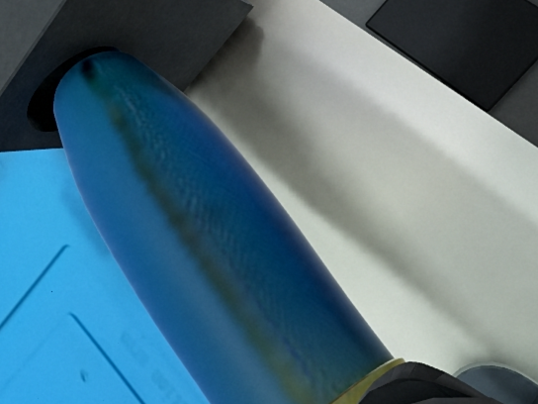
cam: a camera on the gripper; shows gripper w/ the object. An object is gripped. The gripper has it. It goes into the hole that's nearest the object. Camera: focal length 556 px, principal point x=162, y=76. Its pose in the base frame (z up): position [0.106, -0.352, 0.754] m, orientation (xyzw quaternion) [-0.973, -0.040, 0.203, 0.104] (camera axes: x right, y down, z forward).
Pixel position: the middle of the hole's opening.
x=79, y=90
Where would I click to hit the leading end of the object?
x=96, y=86
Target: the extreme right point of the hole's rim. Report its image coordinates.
x=124, y=54
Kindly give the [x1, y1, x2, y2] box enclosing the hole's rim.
[26, 46, 126, 131]
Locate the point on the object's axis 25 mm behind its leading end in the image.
x=134, y=141
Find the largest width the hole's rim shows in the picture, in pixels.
117
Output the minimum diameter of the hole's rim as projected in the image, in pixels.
58
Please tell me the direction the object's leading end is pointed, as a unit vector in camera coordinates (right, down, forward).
[-0.50, -0.60, 0.62]
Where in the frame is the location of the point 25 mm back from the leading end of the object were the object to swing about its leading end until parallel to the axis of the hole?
x=144, y=145
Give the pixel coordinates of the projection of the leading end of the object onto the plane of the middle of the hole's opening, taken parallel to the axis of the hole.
x=89, y=79
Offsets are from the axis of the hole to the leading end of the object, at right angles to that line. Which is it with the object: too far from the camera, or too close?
Too close to the camera, 1 mm.
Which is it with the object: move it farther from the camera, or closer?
Move it farther from the camera, 1 mm.
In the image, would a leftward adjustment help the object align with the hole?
Yes
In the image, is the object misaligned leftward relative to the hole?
No
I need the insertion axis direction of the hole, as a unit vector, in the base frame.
[-0.75, 0.66, 0.00]
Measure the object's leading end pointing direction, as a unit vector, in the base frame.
[-0.73, 0.64, -0.23]
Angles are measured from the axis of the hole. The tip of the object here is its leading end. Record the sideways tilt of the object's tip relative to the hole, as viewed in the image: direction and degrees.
Right, 4°
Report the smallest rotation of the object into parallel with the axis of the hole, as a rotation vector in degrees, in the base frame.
[9, 10, 0]
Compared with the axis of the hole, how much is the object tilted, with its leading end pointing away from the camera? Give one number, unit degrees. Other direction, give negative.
13
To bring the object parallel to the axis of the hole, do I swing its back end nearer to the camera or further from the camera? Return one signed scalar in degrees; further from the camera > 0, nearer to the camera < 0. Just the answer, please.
13
